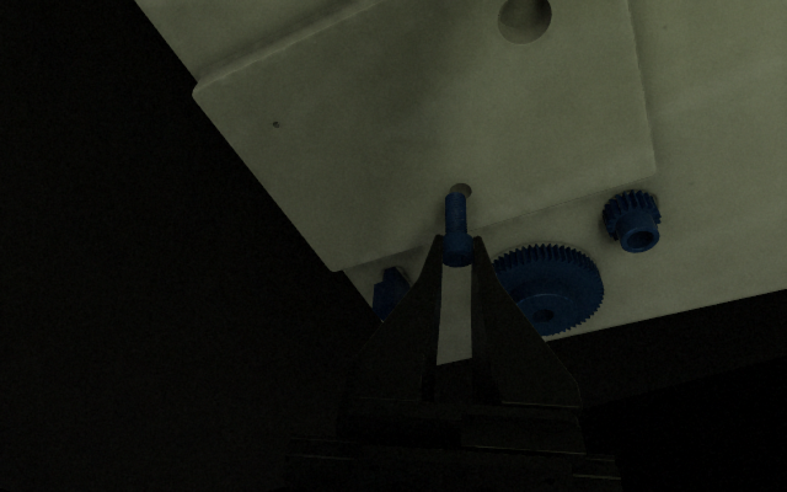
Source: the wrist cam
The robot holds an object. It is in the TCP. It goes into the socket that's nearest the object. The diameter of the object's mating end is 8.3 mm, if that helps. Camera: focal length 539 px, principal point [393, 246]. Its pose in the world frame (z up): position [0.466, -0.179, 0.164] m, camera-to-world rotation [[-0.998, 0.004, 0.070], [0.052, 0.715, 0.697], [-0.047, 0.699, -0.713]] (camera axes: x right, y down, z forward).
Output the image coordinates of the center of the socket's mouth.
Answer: [460, 192]
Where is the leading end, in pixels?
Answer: [455, 198]
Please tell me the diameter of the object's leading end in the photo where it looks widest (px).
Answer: 21 px
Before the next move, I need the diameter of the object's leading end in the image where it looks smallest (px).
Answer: 12 px
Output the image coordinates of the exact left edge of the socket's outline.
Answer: [449, 192]
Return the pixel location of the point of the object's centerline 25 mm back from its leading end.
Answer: [457, 252]
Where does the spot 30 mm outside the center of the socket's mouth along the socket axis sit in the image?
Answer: [463, 242]
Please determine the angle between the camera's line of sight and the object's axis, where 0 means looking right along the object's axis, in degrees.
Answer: 53°
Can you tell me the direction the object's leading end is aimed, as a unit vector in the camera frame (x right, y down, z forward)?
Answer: [0.03, -0.85, 0.53]
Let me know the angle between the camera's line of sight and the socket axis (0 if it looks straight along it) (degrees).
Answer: 39°
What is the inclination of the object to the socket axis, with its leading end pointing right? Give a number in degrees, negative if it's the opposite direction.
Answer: 1
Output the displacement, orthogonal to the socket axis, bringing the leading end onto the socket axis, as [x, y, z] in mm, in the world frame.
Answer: [-2.6, 4.9, 0.0]
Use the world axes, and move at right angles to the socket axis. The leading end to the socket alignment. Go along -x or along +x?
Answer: -x
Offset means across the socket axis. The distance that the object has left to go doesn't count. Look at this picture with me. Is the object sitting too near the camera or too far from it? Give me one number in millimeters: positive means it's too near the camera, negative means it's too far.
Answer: +5.1 mm
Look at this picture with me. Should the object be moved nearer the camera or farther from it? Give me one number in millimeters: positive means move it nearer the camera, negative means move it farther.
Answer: -5.1 mm
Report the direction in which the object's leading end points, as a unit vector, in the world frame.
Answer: [0.00, -0.23, -0.97]
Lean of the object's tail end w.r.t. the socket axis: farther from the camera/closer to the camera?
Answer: farther
